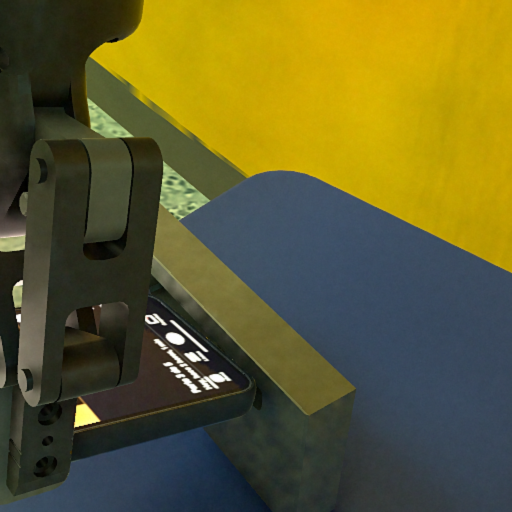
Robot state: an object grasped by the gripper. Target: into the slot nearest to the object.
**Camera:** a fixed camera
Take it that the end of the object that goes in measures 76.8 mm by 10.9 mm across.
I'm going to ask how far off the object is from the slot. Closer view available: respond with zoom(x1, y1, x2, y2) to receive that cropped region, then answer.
zoom(80, 190, 350, 460)
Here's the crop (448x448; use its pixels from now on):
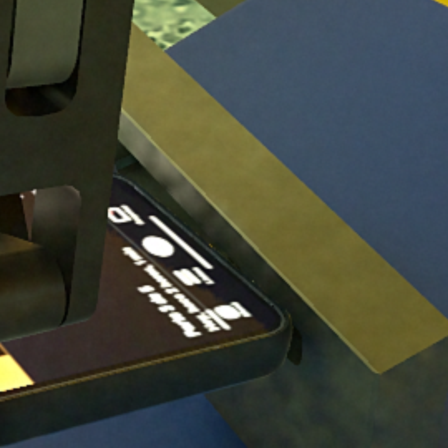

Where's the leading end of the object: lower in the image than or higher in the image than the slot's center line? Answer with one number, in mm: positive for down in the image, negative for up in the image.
3.5

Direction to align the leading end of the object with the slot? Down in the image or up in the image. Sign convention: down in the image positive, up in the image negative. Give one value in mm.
-3.5

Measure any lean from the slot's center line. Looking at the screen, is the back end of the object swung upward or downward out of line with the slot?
upward

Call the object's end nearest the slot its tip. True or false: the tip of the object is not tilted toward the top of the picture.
True

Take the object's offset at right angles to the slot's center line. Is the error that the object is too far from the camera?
No

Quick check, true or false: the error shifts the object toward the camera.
True

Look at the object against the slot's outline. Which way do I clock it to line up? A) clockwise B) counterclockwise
A

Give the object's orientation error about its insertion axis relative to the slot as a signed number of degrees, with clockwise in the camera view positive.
-8°

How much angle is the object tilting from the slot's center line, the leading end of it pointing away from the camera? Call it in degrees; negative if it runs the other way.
12

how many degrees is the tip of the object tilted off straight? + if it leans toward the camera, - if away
-12°

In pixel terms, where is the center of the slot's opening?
(200, 244)

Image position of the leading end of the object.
(205, 259)

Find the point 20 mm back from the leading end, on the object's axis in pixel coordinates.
(128, 273)

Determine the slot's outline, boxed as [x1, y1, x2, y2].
[111, 132, 303, 372]

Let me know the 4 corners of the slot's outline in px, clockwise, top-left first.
(111, 132), (303, 335), (300, 372), (113, 168)

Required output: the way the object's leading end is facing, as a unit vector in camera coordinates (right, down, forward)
[0.78, -0.09, 0.62]

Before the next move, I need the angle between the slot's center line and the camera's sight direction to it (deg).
67°

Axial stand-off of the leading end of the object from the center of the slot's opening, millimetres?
2.0 mm

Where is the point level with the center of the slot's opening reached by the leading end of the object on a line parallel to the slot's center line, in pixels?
(212, 255)
